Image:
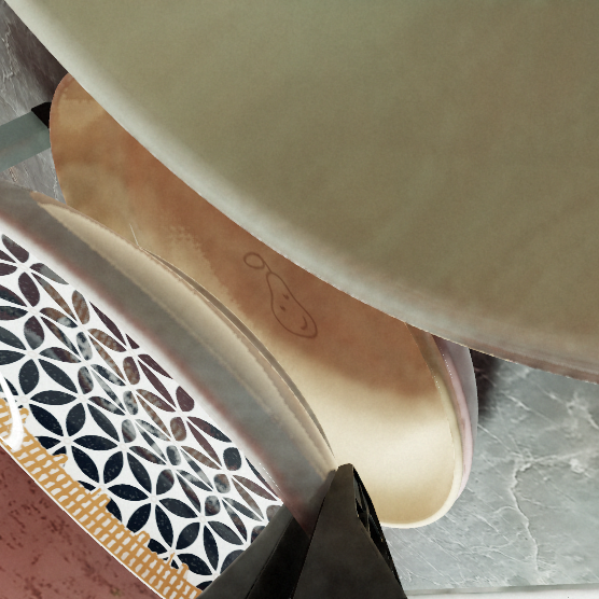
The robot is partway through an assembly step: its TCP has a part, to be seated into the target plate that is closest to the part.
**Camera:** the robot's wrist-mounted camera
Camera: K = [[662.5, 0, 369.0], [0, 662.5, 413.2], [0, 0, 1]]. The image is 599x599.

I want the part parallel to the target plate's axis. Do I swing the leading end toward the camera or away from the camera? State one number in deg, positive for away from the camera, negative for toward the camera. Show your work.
If it were straight, the part would be seen about 74° from end-on
It's seen about 68° from end-on
Its back end leans 74 - 68 = 6° toward the camera, so its leading end points away from the camera
Final answer: -6
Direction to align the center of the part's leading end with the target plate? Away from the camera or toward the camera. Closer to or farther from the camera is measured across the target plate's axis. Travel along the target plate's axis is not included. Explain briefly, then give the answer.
Leading end at (194, 398), target plate at (240, 339)
Gap along the axis ≈ 31.5 mm
Pushed straight in, it lands at (259, 343)
Its miss has a component of 11.4 px toward the camera
Scale that way ≈ 1.05 px/mm
Offset = 11.4 / 1.05 = 10.9 mm
Final answer: Away
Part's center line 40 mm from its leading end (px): (103, 479)
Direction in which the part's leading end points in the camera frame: [0.57, -0.64, 0.52]
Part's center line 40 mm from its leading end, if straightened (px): (100, 479)
